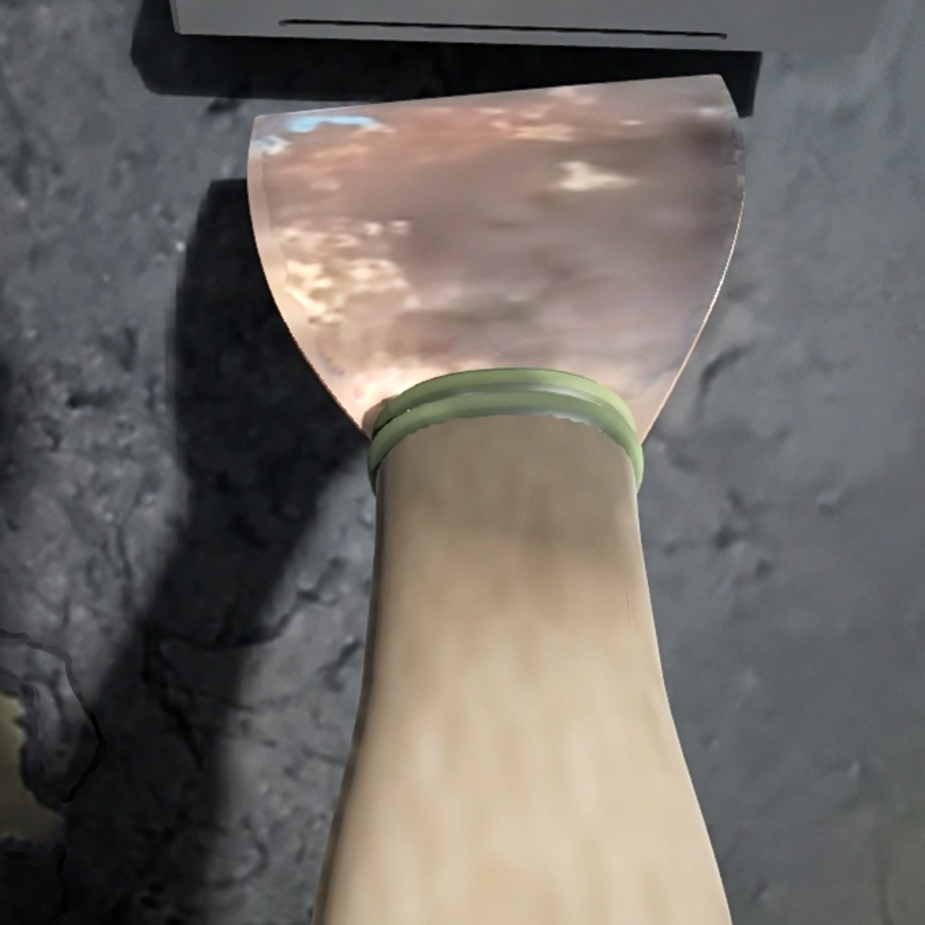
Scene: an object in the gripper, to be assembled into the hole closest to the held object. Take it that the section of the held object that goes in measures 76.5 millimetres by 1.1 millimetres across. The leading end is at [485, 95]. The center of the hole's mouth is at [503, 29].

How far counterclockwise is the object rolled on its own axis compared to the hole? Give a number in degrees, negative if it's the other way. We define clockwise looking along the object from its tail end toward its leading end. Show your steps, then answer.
Across its leading end, its midline runs from [258, 114] to [719, 75]
Matched to the hole, that would run from [254, 83] to [716, 107]
So it's rolled about 8° counterclockwise
Final answer: 8
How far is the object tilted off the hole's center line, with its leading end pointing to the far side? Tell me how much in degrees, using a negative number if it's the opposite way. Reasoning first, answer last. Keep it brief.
If it were straight, the object would be seen about 44° from end-on
It's seen about 22° from end-on
Its tail end leans 44 - 22 = 22° to the near side, so its leading end points to the far side
Final answer: 22
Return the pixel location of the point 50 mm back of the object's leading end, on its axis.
[488, 241]
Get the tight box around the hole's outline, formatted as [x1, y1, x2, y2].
[278, 19, 725, 39]
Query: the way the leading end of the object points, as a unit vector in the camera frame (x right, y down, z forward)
[0.03, -0.59, 0.81]
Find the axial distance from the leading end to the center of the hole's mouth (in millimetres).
15.7 mm
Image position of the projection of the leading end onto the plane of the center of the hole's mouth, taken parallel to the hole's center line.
[483, 30]
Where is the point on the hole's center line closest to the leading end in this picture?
[506, 94]
